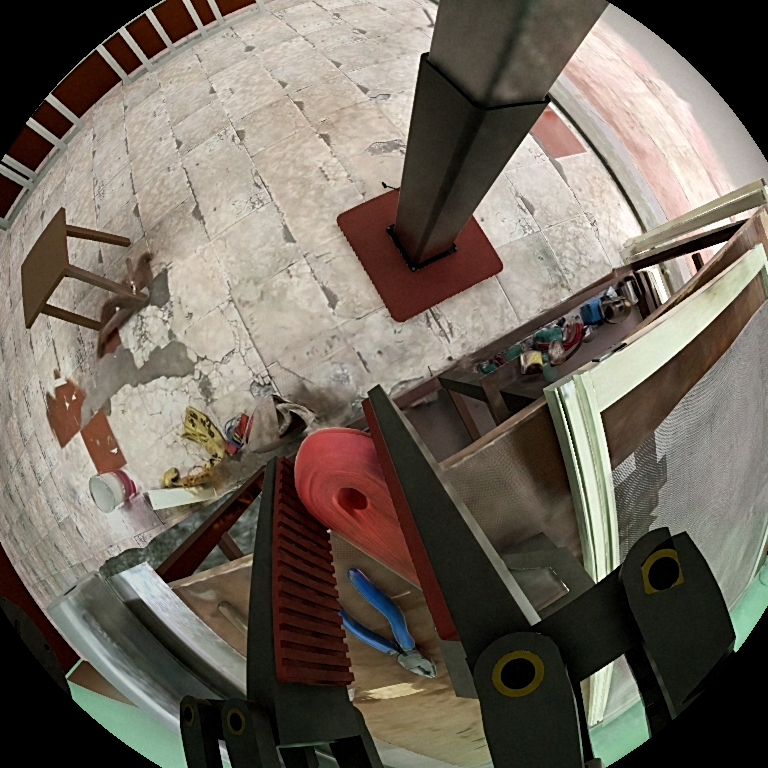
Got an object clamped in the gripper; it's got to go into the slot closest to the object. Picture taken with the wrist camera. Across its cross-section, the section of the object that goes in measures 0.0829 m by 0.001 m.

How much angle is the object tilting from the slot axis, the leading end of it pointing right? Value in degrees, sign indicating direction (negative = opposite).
6.7

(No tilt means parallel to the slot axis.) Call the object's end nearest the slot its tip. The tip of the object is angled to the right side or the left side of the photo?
It is angled to the right side.

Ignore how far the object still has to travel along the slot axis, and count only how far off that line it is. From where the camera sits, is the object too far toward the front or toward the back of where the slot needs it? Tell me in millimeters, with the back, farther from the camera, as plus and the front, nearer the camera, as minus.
-1.4 mm

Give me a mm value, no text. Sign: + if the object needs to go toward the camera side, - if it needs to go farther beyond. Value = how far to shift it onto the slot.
-1.4

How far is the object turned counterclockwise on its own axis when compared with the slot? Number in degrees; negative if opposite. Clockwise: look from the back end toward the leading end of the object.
-2.2

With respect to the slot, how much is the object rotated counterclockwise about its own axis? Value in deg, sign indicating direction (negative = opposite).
-2.2

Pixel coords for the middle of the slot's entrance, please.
(519, 622)

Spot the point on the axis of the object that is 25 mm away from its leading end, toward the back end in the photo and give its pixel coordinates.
(510, 615)

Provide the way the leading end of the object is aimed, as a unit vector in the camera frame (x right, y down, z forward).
[0.57, 0.74, 0.36]

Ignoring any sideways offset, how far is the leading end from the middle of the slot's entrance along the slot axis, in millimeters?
Hard to tell at this size: about 0 to 13 mm. A closer look would settle it.

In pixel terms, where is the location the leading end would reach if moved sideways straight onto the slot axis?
(518, 620)

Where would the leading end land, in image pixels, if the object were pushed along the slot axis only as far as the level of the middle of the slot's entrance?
(520, 623)
